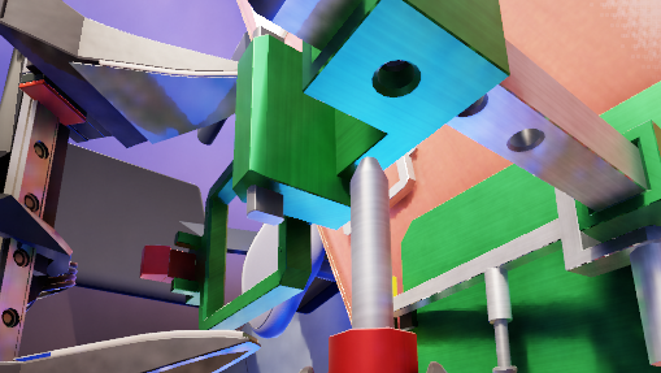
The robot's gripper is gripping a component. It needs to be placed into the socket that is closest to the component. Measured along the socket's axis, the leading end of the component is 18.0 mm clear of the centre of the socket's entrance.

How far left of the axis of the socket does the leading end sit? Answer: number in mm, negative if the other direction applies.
+5.3
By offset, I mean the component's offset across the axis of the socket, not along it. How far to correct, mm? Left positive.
-5.3 mm
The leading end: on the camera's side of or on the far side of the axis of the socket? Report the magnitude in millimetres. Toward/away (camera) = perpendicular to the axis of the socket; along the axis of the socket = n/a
camera's side, 3.1 mm
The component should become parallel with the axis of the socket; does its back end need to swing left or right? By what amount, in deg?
right, 1.4°
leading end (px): [369, 160]
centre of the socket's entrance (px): [396, 78]
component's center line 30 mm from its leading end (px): [373, 345]
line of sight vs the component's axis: 54.9°
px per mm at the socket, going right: 5.8
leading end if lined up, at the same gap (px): [403, 169]
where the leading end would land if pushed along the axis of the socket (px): [364, 68]
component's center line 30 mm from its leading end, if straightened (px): [378, 346]
